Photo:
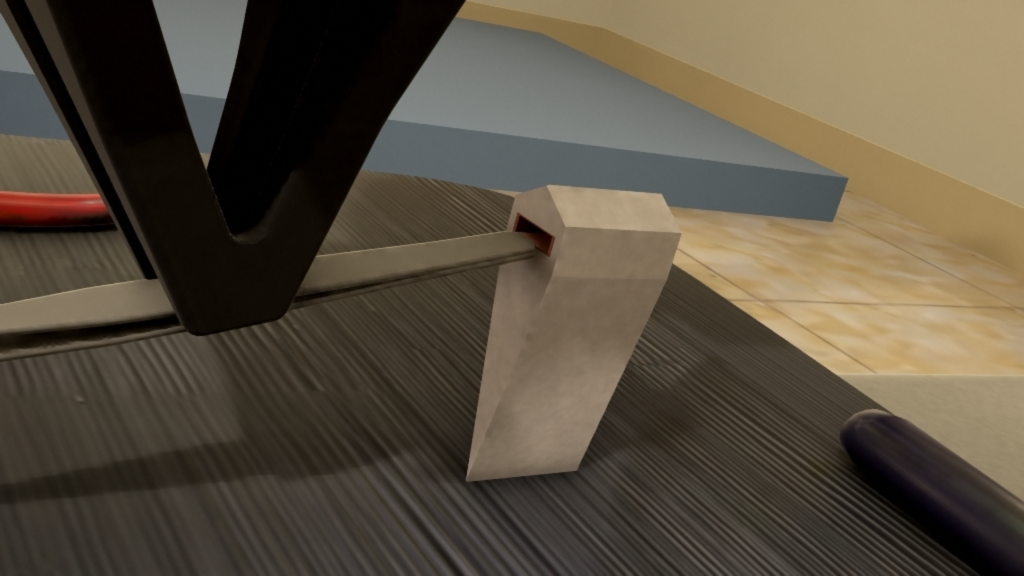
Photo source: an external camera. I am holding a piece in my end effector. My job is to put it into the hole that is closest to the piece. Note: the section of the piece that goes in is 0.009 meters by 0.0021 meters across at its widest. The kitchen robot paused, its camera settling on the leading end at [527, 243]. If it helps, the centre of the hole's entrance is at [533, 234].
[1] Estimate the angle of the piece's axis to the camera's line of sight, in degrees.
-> 54°

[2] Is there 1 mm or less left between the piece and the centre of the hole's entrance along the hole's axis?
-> yes

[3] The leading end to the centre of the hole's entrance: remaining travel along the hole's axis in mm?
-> 0.6 mm

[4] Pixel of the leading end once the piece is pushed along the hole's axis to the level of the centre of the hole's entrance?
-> [530, 243]

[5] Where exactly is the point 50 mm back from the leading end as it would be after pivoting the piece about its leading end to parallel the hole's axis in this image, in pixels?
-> [252, 231]

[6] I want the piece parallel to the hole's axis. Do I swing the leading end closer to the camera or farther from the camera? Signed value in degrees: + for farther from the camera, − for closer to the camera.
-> 0

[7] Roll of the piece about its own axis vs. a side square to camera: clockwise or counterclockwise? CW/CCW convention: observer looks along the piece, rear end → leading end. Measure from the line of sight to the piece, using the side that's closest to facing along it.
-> clockwise

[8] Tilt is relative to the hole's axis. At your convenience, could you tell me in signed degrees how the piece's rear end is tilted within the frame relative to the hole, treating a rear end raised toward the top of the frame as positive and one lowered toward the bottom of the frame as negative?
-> -10°

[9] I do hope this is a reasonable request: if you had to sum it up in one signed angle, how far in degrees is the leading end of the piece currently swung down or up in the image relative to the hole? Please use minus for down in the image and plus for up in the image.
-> +10°
